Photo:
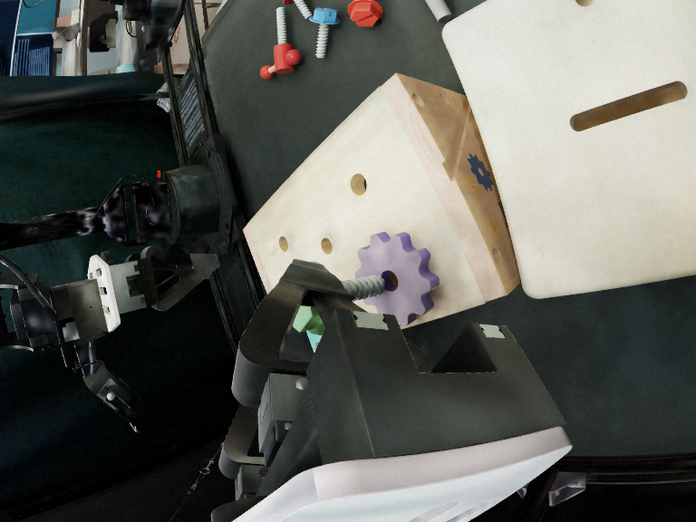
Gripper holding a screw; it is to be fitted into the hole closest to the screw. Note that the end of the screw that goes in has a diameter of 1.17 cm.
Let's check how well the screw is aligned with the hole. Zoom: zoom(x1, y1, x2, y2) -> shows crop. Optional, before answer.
zoom(320, 230, 420, 330)
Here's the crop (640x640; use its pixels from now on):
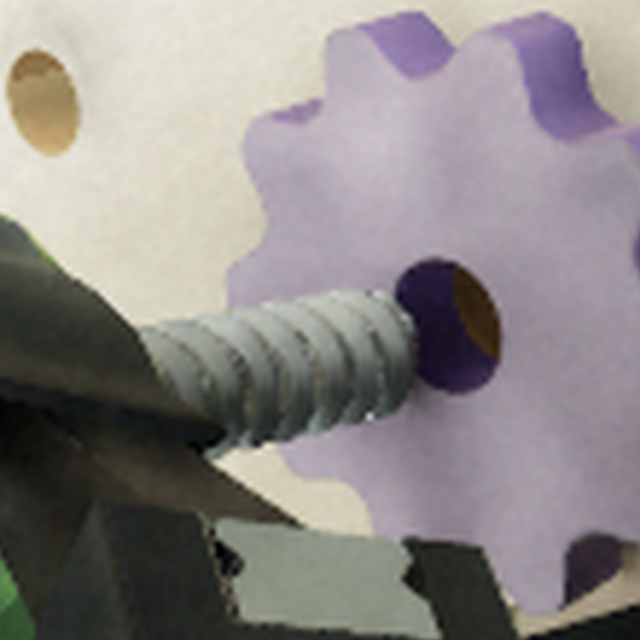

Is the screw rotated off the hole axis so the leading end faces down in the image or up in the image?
Down

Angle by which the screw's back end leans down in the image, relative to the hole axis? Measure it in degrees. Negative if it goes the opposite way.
-7

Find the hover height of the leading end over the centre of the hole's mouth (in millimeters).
1 mm

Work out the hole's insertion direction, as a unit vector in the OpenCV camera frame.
[0.70, -0.23, 0.67]

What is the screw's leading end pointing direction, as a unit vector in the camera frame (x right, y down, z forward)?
[0.72, -0.09, 0.69]

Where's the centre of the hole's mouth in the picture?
[445, 327]

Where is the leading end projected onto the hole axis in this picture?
[436, 331]

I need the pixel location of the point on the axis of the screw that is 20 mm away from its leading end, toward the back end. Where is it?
[214, 386]

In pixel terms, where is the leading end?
[377, 351]

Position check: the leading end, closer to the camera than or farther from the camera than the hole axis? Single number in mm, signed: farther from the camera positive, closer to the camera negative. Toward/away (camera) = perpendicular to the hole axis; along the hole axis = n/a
+7
